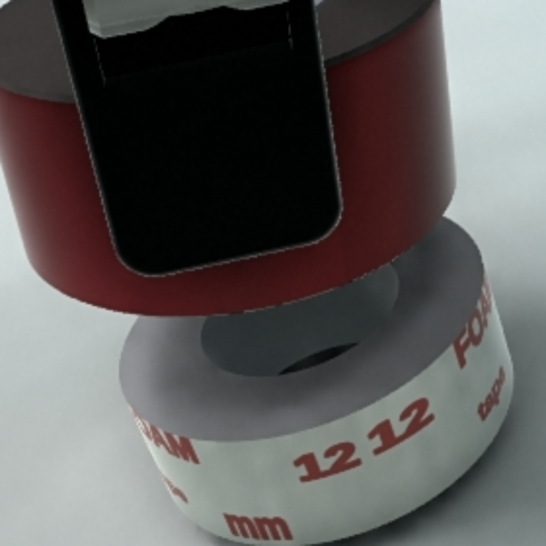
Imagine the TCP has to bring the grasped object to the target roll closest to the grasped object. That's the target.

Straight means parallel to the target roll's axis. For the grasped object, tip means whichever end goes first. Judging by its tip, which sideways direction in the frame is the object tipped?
Left
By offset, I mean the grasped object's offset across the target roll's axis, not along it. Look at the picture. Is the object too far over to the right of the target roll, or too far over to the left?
left
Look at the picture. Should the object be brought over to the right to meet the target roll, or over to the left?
right
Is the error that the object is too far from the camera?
Yes
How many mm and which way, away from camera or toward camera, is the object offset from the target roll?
8.8 mm away from the camera.
